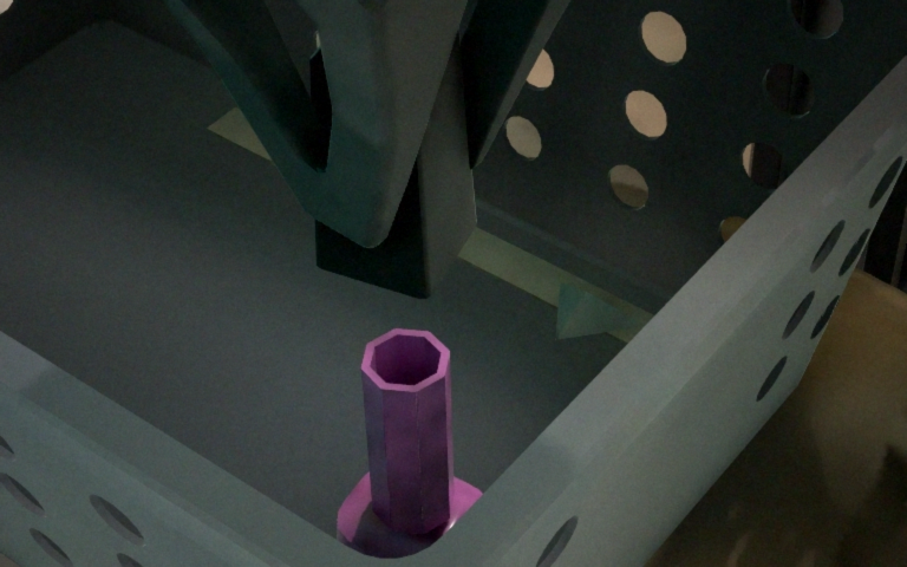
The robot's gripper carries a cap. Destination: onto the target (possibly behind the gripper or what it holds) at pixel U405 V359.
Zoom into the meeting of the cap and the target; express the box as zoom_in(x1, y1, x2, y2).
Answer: zoom_in(220, 70, 570, 420)
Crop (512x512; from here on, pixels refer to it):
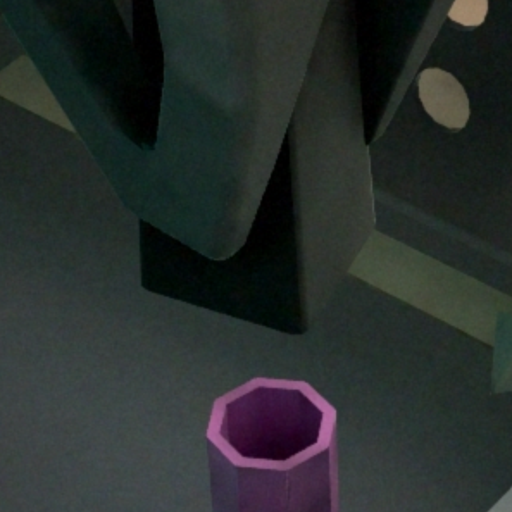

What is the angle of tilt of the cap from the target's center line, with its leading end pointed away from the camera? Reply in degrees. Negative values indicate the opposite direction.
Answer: +1

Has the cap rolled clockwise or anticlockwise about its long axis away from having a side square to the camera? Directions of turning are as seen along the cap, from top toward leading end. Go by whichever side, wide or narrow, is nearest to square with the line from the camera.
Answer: Clockwise

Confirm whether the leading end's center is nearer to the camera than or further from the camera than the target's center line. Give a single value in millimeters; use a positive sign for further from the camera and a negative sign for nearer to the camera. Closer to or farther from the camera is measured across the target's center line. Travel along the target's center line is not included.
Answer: -2

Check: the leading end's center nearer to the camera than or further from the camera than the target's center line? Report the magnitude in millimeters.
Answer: 2 mm nearer
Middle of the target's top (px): (271,423)
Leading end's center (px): (259,253)
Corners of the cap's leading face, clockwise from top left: (217,172), (380,219), (304,338), (135,287)
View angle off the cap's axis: 47°
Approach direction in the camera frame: [0.02, 0.72, 0.69]
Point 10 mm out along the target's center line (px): (267,361)
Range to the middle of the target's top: 30.6 cm
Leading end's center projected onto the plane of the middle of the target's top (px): (269,433)
